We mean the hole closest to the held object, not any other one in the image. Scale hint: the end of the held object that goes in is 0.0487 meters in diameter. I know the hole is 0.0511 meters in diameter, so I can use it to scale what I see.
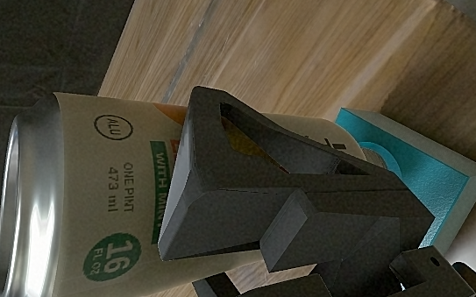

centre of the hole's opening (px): (365, 179)
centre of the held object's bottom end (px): (366, 173)
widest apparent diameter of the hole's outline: 78 px
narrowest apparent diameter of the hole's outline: 67 px
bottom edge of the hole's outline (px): (373, 219)
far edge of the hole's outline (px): (334, 183)
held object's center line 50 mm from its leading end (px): (316, 177)
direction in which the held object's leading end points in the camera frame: [0.73, 0.08, 0.68]
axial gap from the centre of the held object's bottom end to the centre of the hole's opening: 3.2 mm
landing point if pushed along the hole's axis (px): (368, 173)
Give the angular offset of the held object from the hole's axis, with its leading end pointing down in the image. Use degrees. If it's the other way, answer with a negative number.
1
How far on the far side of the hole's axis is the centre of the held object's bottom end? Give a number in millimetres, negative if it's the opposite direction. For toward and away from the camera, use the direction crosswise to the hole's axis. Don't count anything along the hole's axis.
-3.2
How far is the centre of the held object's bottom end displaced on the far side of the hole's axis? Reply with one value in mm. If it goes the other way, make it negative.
-3.2
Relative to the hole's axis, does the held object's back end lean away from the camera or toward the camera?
away
